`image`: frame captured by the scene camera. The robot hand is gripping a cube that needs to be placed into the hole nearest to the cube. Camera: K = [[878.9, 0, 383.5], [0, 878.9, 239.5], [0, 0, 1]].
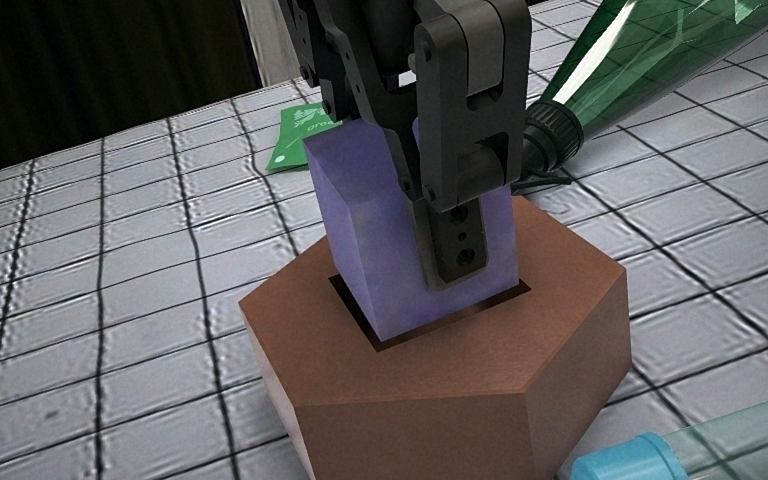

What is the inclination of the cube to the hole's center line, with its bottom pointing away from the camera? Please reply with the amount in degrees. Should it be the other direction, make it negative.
7

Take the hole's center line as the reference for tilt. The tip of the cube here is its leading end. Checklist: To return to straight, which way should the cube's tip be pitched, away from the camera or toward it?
The tip should be pitched 7° toward the camera.

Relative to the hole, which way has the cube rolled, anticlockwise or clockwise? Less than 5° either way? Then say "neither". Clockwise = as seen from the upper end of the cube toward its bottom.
neither

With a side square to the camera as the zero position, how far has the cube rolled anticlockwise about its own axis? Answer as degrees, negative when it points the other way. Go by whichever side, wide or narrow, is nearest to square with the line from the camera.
19

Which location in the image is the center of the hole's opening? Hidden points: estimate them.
(423, 284)

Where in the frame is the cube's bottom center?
(421, 274)

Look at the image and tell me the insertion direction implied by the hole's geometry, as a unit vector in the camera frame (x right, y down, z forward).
[0.19, 0.85, 0.49]

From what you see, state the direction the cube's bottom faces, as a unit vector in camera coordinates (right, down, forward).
[0.17, 0.79, 0.58]

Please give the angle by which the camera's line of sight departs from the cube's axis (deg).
52°

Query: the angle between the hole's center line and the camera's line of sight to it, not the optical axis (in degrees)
57°

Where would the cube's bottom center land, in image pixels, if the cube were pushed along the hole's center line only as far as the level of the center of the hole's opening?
(423, 284)

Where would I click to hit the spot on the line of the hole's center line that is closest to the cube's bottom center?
(421, 274)

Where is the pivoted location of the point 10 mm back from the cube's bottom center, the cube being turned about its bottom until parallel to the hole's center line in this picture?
(416, 250)
